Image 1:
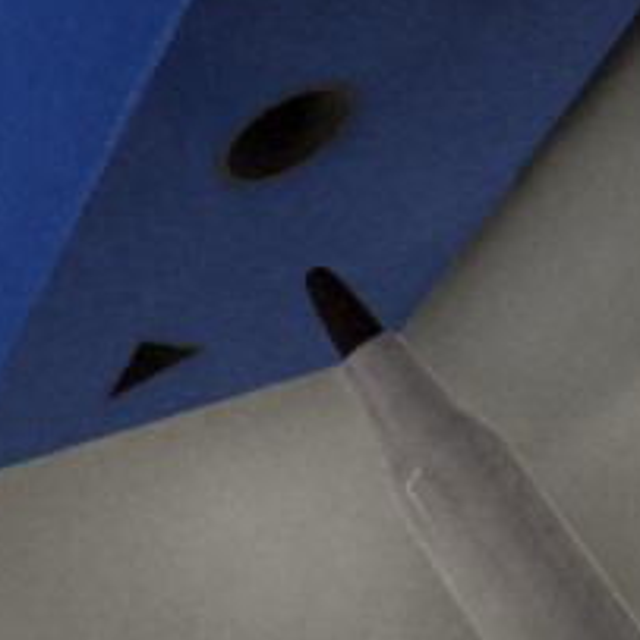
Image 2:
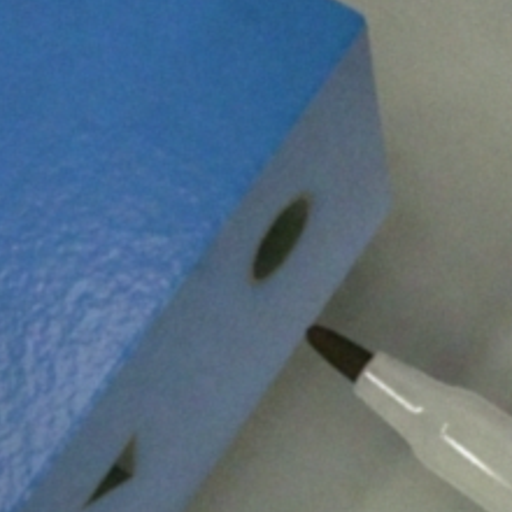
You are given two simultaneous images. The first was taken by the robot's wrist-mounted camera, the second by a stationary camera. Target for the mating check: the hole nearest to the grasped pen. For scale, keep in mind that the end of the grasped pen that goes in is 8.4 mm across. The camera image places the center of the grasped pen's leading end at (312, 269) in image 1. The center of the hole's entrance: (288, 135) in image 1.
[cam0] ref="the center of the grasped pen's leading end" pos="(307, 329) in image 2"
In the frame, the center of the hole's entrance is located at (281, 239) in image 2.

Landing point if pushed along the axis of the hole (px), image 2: (247, 290)
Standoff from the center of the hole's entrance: 7.1 mm

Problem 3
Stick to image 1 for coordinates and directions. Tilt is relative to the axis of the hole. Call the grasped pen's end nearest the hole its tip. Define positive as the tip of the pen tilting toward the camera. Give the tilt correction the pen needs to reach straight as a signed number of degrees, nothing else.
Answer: -4

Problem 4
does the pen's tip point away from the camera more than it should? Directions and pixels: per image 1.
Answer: no

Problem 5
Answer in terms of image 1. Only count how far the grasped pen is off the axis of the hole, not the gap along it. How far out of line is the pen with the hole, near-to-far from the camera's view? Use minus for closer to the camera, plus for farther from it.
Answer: +4.8 mm

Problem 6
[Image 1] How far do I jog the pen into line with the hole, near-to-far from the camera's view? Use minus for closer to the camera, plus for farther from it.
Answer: -4.8 mm
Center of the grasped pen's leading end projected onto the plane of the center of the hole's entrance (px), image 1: (261, 189)
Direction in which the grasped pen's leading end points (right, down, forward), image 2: [-0.81, -0.57, 0.12]
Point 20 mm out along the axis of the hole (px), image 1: (446, 377)
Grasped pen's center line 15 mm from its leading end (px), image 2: (437, 420)

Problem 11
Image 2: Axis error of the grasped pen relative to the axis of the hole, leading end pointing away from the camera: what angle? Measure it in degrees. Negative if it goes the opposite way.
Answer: -3

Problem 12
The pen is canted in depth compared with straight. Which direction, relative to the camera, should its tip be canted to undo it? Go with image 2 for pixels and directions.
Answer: Away from the camera

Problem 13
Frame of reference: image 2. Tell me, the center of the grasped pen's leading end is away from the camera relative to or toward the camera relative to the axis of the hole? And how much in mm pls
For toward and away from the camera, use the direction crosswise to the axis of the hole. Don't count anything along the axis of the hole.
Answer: 0.3 mm toward
